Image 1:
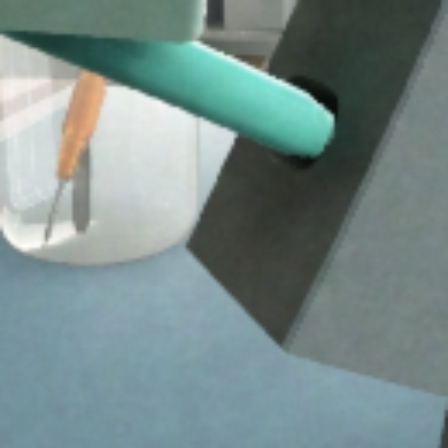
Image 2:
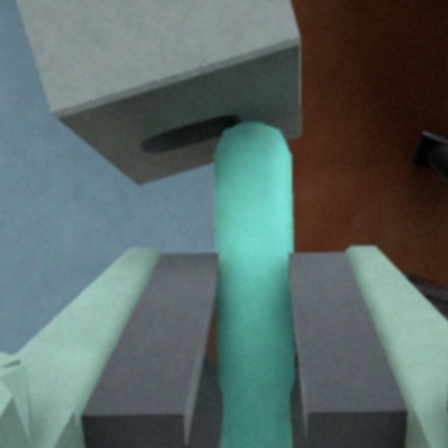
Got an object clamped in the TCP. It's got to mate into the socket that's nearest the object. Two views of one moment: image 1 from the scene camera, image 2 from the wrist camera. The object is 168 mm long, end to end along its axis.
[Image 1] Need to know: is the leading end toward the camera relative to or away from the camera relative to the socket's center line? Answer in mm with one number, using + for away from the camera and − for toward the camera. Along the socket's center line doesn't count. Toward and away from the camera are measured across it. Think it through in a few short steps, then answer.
Image 1: leading end at [327, 137], socket at [296, 121]
Image 2: leading end at [252, 124], socket at [191, 134]
Let g be the gap along the axis, d the offset away from image 1's camera, and s the offset downward in image 1
s ≈ 0.1 mm
In image 1 it looks -3.2 mm out along the axis: 0.87 g + 0.49 d = -3.2
In image 2 it looks 8.2 mm across the axis (right is positive): -1.0 d + 0.06 s = 8.2
Solving: g = 0.9 mm, d = -8.2 mm
Answer: -8.2

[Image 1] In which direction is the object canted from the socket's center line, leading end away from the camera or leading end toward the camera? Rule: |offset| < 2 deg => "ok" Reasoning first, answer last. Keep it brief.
If it were straight, the object would be seen about 58° from end-on
It's seen about 74° from end-on
Its rear end leans 74 - 58 = 16° away from the camera, so its leading end points toward the camera
Answer: toward

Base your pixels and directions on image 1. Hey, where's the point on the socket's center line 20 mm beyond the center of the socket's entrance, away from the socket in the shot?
[127, 44]

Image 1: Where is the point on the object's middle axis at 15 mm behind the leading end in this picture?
[182, 72]

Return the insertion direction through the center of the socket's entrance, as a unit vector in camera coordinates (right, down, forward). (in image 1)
[0.86, 0.32, 0.40]

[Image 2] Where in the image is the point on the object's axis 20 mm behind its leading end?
[254, 277]

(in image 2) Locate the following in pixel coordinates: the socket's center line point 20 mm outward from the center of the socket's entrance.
[235, 281]

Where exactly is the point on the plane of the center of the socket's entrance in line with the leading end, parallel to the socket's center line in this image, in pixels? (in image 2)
[250, 117]

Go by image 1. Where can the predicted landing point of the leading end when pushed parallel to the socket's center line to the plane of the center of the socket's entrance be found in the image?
[334, 141]
